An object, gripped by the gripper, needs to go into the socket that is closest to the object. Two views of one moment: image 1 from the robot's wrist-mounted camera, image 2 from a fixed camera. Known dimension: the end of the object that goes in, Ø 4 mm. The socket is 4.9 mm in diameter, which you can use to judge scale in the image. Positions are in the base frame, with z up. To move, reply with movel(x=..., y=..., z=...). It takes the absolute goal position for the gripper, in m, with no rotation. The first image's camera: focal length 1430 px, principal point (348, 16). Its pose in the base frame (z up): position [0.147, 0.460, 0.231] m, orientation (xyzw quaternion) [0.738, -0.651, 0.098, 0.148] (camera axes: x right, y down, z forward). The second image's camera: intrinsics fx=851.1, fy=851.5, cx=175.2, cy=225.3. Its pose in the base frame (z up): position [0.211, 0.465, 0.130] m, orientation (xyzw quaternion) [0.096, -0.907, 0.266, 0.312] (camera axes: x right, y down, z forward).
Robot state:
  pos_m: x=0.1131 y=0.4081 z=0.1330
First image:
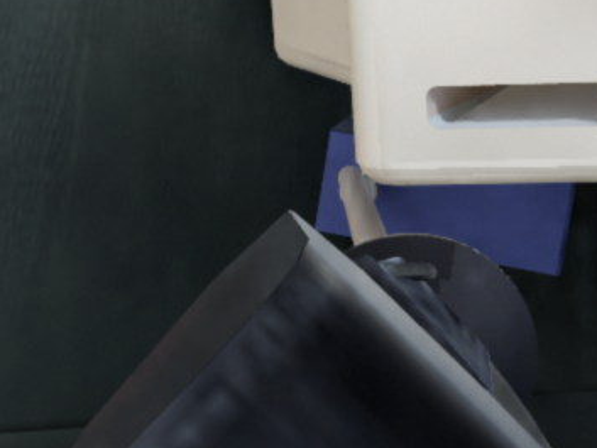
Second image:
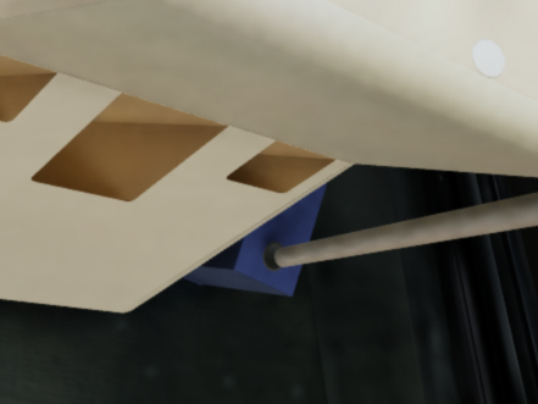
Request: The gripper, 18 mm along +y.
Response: movel(x=0.1131, y=0.4261, z=0.1330)
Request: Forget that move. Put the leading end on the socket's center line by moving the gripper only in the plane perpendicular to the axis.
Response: movel(x=0.1104, y=0.4072, z=0.1335)
